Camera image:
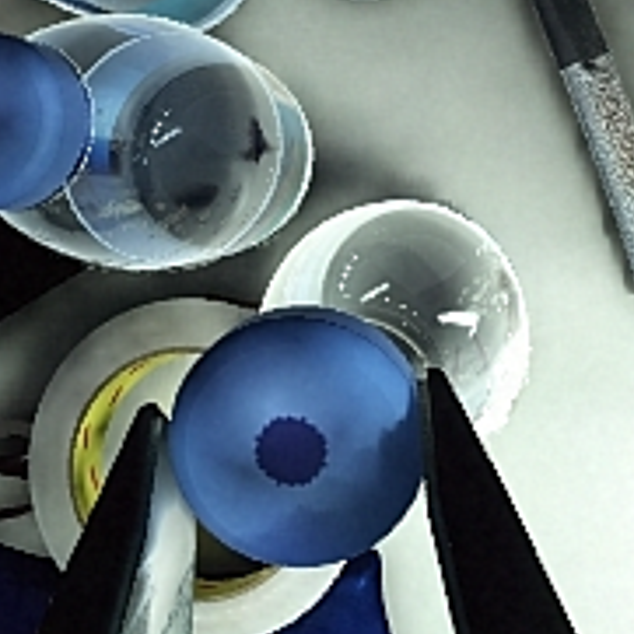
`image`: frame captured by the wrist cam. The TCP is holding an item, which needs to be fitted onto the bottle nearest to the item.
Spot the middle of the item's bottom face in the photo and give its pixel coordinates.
(306, 424)
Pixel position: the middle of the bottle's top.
(360, 389)
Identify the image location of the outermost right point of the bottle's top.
(455, 392)
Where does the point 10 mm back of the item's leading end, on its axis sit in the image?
(295, 446)
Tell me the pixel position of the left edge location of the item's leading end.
(188, 421)
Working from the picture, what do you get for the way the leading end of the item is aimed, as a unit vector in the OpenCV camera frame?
[0.10, -0.20, 0.97]
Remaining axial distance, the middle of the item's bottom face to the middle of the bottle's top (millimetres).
Can't tell exactly from nearly end-on: roughly 29 to 46 mm. A side view would help.
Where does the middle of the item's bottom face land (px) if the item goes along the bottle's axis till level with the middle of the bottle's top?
(348, 370)
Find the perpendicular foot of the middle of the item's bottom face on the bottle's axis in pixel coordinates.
(322, 448)
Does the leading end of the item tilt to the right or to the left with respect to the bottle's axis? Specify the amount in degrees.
Left, 4°
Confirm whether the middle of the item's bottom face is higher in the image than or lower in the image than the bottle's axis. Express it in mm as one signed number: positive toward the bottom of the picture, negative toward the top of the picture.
-3
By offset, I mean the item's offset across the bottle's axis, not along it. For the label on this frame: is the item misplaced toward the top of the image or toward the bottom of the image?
Top
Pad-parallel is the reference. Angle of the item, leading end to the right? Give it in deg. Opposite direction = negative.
0
